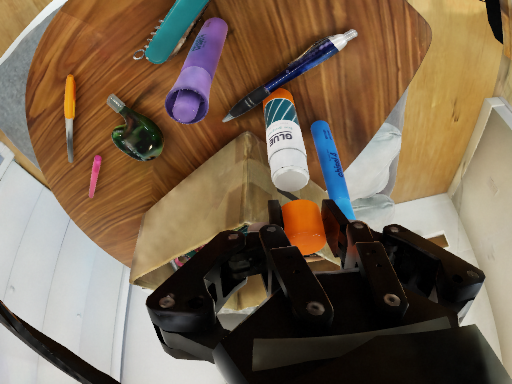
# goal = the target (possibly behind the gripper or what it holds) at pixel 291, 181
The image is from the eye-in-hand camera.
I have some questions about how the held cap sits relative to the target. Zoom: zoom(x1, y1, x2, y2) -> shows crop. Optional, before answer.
zoom(240, 150, 370, 280)
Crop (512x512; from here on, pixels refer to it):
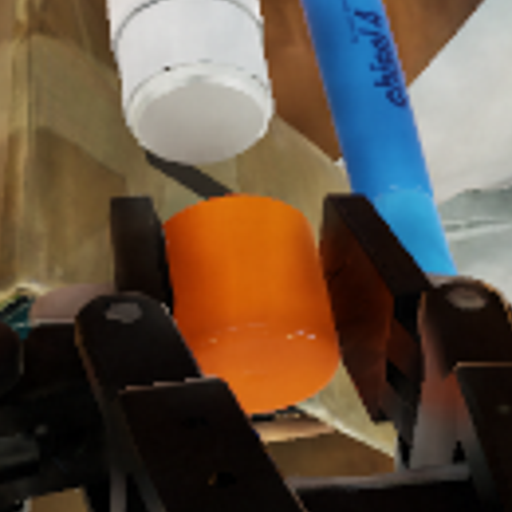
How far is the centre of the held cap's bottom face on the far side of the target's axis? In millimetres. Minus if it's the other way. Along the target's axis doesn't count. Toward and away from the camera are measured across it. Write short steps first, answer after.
Leading end at (232, 246), target at (202, 125)
Gap along the axis ≈ 14.5 mm
Pushed straight on, it lands at (223, 176)
Its miss has a component of 53.3 px further from the camera
Scale that way ≈ 3.64 px/mm
Offset = 53.3 / 3.64 = 14.6 mm
Answer: +14.6
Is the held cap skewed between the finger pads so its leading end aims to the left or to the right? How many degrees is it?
0 degrees
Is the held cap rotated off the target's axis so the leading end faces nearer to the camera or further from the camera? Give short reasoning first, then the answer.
Leading end at (232, 246)
20 mm back along its center line: (246, 348)
If it were straight, that would be at (246, 352)
The difference has a component of 3.6 px nearer to the camera
At about 2.88 px/mm, that's 3.6 / 2.88 = 1.2 mm
Its back end leans asin(1.2 / 20) = 3° that way, so its leading end points further from the camera
Answer: further
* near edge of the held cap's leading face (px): (226, 193)
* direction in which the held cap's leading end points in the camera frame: [-0.01, -0.75, 0.66]
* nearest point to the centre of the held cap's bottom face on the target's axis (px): (212, 197)
